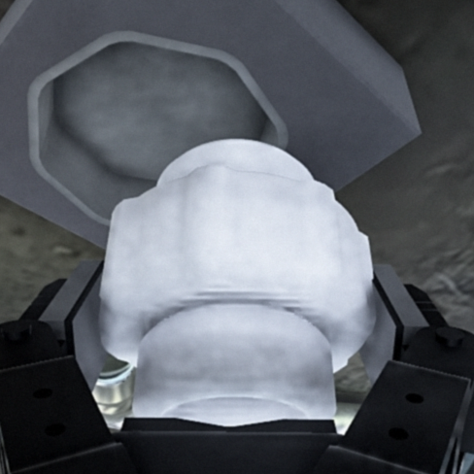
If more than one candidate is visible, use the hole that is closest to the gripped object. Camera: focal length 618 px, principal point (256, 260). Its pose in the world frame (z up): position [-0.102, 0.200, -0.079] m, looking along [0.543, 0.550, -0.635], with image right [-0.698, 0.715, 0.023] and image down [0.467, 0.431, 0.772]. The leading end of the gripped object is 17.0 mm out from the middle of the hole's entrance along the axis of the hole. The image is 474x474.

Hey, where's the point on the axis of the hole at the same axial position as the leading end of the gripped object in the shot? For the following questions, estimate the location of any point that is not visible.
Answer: (152, 191)

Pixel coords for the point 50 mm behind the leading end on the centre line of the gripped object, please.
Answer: (235, 361)

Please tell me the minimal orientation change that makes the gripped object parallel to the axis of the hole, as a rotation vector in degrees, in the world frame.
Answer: [3, -4, 0]

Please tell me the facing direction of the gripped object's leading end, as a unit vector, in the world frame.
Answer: [-0.07, -0.05, -1.00]

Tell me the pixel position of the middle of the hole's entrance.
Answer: (157, 150)

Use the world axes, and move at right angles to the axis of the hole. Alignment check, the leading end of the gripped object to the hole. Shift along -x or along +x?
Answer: +x

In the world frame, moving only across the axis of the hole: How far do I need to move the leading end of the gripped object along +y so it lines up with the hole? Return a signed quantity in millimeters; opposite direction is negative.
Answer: -16.5

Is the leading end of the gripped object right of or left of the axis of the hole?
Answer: Right

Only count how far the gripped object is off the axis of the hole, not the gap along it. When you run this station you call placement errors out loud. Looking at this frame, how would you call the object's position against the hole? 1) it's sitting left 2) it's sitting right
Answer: 2

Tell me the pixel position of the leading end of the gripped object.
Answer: (236, 191)

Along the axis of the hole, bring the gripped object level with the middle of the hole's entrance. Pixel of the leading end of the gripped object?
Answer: (236, 150)

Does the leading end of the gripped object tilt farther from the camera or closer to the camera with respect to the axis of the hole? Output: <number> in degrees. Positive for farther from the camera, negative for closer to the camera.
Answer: -5

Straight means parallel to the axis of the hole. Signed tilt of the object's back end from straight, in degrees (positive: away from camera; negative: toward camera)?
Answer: +5°

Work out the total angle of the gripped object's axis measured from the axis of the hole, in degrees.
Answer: 5°
